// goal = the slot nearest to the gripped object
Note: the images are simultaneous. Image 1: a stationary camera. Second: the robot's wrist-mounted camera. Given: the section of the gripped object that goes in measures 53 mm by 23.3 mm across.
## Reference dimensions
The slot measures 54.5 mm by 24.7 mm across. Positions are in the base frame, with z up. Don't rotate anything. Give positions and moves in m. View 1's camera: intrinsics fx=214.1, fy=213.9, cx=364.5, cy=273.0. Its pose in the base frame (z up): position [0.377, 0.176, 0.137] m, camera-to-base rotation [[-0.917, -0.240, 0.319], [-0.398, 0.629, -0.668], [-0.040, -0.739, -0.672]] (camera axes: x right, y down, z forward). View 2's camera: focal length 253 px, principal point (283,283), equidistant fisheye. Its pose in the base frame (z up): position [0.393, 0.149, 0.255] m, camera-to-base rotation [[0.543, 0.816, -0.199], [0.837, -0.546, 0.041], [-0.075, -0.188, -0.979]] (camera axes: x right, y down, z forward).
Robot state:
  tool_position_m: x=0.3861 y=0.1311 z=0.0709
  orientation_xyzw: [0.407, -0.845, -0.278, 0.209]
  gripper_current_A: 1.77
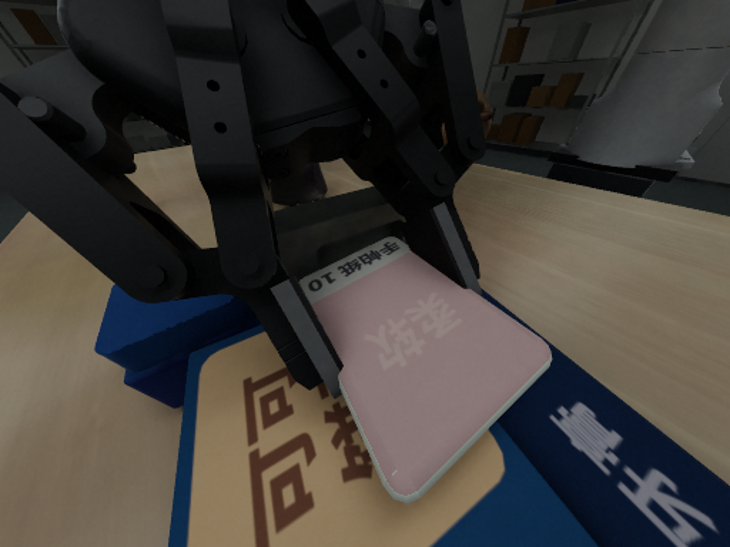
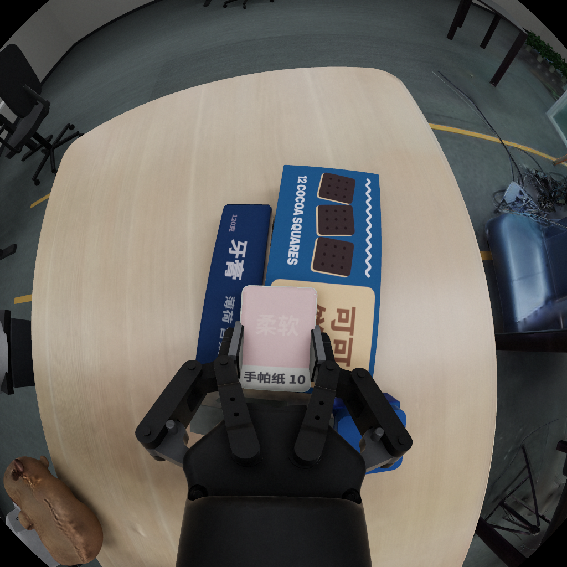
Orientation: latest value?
[0.407, -0.845, -0.278, 0.209]

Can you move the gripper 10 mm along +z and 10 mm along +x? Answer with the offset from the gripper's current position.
x=0.0100 y=0.0000 z=0.0100
